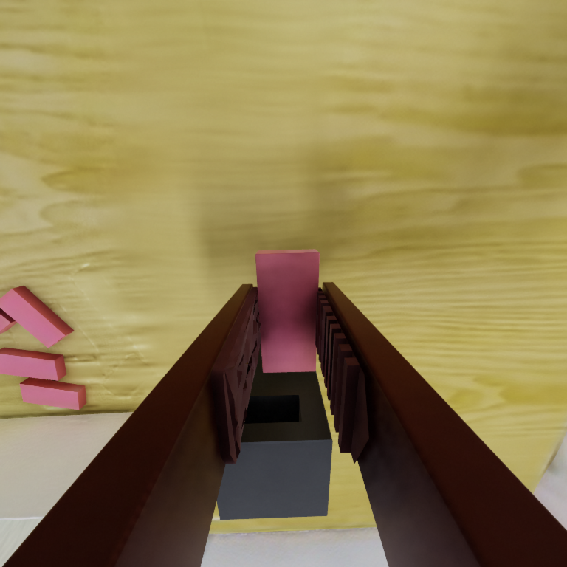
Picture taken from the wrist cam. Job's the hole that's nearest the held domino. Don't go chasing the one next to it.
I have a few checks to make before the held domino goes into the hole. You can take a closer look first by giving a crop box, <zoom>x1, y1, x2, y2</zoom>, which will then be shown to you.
<zoom>190, 230, 430, 470</zoom>
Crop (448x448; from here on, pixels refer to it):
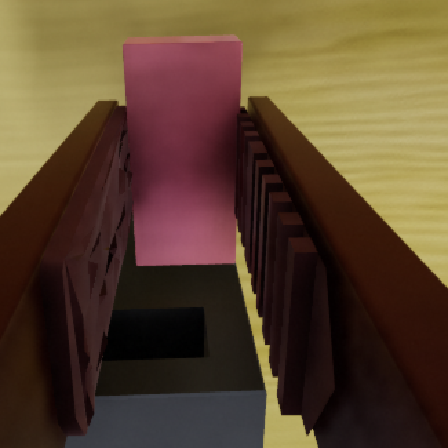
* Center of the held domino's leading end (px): [185, 253]
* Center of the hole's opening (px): [147, 332]
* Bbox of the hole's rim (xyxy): [81, 307, 209, 361]
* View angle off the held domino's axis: 50°
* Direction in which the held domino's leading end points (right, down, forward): [0.02, 0.95, 0.31]
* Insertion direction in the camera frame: [0.02, 0.95, 0.31]
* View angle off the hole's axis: 41°
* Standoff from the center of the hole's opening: 15 mm
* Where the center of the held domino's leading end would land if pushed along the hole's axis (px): [186, 307]
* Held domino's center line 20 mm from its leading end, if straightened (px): [184, 168]
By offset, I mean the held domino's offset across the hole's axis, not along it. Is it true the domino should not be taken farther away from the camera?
Yes
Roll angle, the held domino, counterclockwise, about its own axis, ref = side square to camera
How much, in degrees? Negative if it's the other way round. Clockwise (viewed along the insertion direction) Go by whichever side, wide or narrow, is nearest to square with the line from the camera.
+2
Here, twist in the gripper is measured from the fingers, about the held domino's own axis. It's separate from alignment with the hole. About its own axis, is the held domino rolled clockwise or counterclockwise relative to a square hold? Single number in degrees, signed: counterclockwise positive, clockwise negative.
+1
